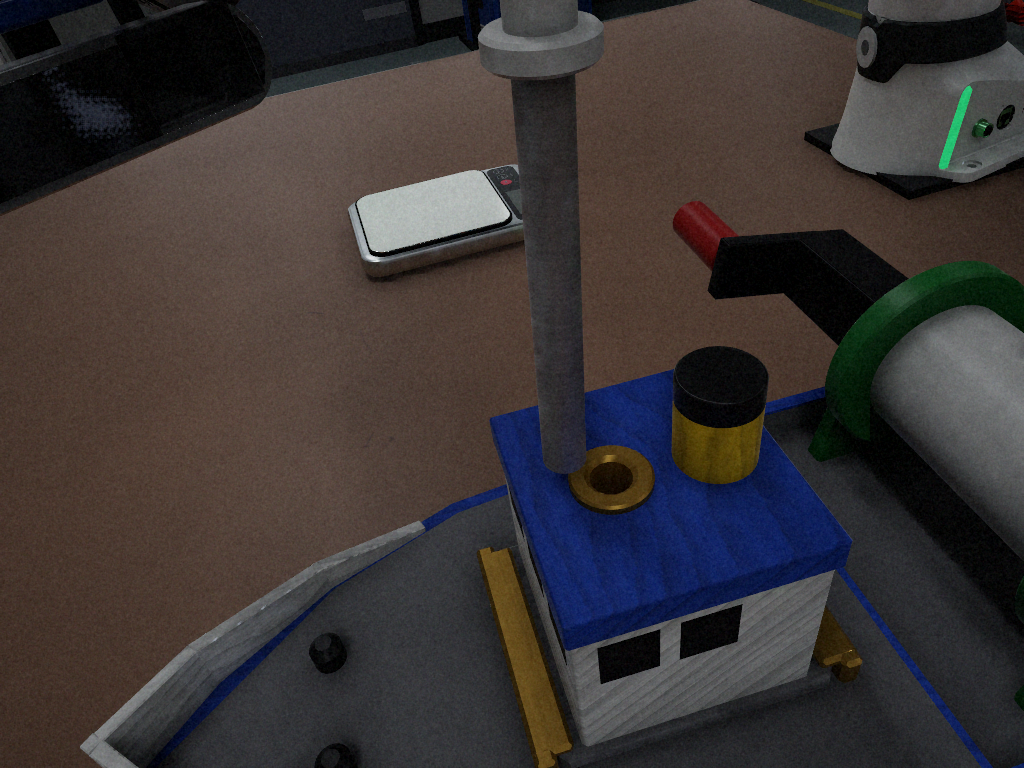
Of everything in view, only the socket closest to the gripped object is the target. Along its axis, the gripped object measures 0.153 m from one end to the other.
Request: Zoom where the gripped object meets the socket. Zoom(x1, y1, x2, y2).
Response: zoom(470, 370, 700, 600)
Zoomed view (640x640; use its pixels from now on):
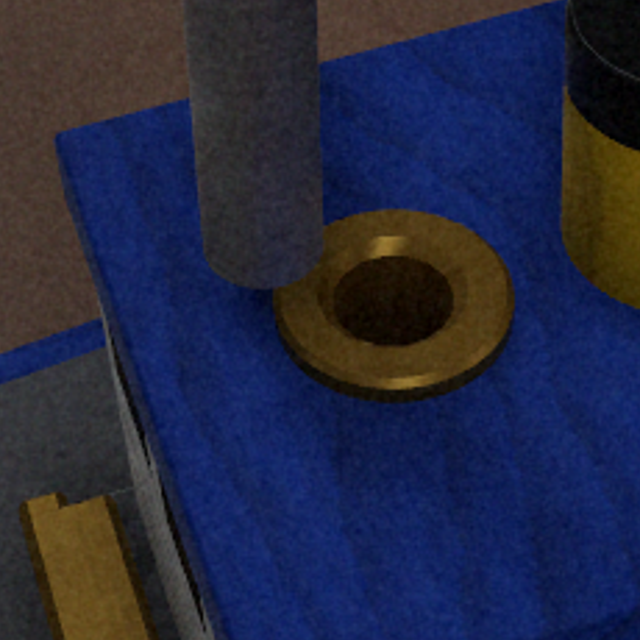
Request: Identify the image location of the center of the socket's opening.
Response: (392, 290)
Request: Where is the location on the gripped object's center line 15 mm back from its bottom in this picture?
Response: (254, 96)
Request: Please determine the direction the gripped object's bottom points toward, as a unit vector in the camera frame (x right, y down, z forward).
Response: [0.09, 0.76, 0.65]
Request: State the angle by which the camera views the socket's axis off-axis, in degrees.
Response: 42.3°
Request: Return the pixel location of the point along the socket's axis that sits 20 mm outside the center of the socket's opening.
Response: (380, 80)
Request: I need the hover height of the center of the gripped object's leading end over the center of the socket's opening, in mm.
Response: 8.8 mm
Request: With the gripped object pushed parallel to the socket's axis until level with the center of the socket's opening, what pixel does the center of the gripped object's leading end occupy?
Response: (273, 349)
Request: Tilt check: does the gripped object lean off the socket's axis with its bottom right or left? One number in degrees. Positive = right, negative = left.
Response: -2.2
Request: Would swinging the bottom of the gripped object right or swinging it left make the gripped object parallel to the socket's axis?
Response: right
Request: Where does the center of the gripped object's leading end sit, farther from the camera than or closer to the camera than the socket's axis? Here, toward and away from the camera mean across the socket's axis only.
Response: closer
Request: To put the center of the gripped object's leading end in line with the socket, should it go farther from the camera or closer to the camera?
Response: farther
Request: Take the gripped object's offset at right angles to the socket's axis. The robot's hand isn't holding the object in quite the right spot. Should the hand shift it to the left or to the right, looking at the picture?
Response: It should shift it to the right.
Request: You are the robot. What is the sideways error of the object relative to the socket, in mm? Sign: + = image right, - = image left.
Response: -8.6 mm
